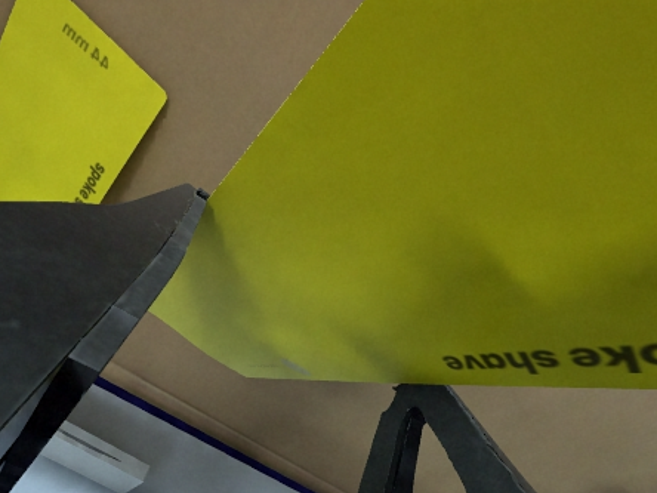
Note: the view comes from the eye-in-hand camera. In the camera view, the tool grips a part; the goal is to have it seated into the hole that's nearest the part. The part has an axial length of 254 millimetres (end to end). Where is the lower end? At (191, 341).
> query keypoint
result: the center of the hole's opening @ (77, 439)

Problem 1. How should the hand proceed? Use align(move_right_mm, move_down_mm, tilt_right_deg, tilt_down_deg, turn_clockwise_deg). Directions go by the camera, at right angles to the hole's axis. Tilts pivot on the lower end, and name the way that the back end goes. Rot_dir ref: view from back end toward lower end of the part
align(-1.5, -1.2, 7, -32, 0)
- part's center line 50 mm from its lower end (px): (222, 333)
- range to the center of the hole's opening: 34.7 cm
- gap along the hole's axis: 159 mm
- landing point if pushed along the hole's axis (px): (78, 441)
